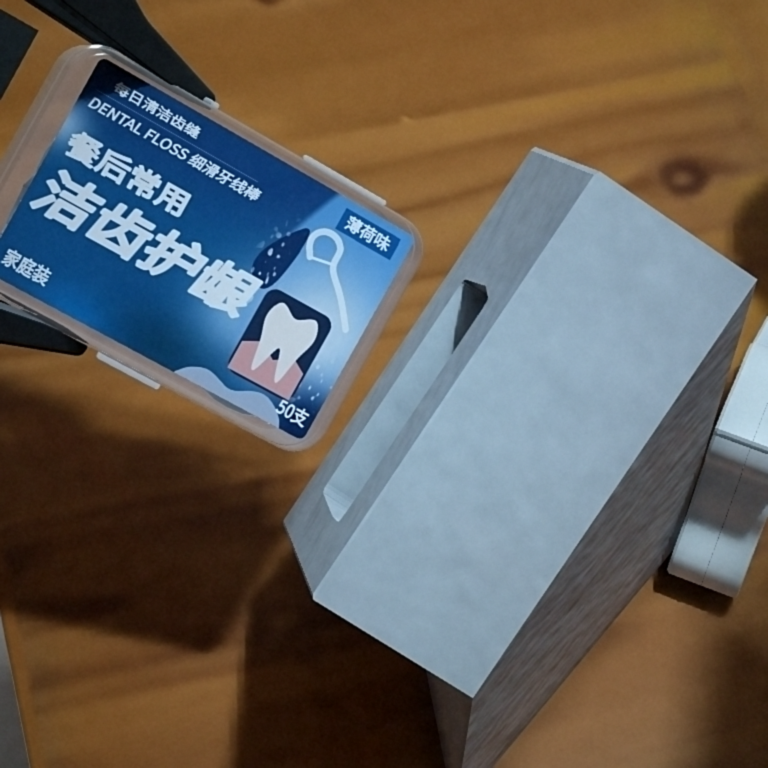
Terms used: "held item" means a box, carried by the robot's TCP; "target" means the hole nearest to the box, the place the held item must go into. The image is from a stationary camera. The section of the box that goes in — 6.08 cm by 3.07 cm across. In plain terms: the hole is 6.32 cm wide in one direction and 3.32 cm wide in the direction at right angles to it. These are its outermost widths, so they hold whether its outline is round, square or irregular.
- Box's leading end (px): (360, 340)
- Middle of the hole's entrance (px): (404, 395)
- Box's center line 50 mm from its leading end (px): (172, 238)
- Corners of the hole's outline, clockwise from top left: (467, 273), (493, 292), (337, 525), (321, 492)
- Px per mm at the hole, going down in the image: 4.3
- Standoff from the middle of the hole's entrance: 15 mm
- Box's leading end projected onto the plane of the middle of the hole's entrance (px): (415, 376)
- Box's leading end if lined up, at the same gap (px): (349, 360)
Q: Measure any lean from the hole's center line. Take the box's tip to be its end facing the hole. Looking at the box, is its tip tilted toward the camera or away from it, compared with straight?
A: away
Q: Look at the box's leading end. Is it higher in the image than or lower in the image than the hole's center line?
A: Higher
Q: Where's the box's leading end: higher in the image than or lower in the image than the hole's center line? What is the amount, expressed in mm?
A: Higher, 5 mm
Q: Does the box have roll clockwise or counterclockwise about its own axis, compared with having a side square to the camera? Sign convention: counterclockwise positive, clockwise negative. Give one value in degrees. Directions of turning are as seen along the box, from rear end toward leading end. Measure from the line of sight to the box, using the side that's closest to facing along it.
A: -1
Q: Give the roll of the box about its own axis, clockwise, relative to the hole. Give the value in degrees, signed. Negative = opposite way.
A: -4
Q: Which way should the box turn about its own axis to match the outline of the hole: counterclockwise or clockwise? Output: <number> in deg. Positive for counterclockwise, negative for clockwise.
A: -4
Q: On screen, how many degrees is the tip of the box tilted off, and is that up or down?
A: 4°, up
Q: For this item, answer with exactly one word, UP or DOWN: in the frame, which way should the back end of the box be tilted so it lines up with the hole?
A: UP
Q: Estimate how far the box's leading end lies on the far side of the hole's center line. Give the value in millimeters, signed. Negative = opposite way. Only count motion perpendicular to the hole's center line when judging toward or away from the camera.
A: 1
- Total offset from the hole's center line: 5 mm
